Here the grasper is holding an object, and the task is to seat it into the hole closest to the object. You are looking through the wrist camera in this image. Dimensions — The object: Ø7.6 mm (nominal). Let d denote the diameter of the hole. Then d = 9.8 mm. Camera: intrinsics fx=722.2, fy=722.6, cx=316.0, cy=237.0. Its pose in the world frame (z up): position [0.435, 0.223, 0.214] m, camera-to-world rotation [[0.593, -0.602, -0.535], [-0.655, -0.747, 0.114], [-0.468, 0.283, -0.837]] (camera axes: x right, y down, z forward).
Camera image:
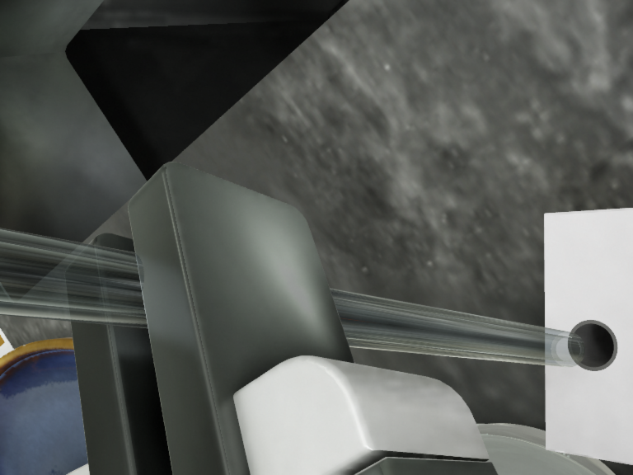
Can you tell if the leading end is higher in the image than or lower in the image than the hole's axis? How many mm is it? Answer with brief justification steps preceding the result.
Leading end at [568, 349], hole at [592, 345]
Gap along the axis ≈ 12.3 mm
Pushed straight in, it lands at [592, 346]
Its miss has a component of 1.5 px down in the image
Scale that way ≈ 4.49 px/mm
Offset = 1.5 / 4.49 = 0.3 mm
=> 0.3 mm lower
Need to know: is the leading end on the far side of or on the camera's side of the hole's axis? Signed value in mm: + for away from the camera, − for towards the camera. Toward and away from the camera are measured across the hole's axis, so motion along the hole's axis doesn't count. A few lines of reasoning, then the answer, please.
Leading end at [568, 349], hole at [592, 345]
Gap along the axis ≈ 12.3 mm
Pushed straight in, it lands at [592, 346]
Its miss has a component of 0.3 px away from the camera
Scale that way ≈ 4.3 px/mm
Offset = 0.3 / 4.3 = 0.1 mm
=> 0.1
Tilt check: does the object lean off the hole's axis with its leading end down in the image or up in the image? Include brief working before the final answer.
Leading end at [568, 349]
50 mm back along its center line: [445, 332]
If it were straight, that would be at [435, 364]
The difference has a component of 30.3 px up in the image
At about 6.17 px/mm, that's 30.3 / 6.17 = 4.9 mm
Its back end leans asin(4.9 / 50) = 6° that way, so its leading end points down in the image
=> down
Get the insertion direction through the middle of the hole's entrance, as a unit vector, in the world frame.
[-0.01, -0.42, -0.91]
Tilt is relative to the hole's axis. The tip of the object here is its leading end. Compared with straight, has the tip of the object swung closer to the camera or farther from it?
farther
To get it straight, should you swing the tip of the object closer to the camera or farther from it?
closer
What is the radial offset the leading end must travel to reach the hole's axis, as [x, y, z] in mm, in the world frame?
[0.2, 0.2, -0.1]
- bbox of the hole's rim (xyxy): [571, 323, 613, 367]
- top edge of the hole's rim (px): [588, 323]
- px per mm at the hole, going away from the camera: 4.3
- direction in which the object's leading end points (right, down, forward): [0.66, 0.17, 0.73]
